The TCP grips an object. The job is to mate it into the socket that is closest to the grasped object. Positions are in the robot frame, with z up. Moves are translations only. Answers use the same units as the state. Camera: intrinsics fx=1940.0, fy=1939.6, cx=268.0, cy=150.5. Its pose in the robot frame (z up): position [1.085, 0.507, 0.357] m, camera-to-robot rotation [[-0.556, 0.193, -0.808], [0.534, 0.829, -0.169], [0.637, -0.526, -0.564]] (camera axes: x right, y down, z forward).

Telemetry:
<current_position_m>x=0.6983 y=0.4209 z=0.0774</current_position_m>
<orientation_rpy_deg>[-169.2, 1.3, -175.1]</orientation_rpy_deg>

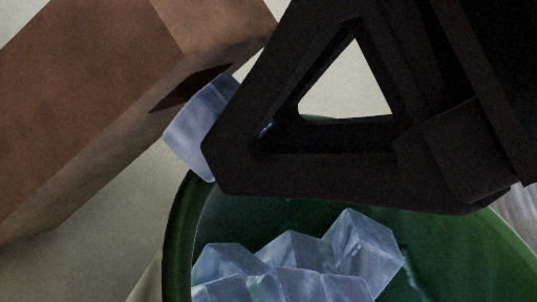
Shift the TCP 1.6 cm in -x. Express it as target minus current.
x=-0.0160 y=0.0000 z=0.0000
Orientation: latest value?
[-169.2, 1.3, -175.1]
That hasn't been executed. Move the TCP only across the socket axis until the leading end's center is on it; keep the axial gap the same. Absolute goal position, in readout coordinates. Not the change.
x=0.6951 y=0.4209 z=0.0774
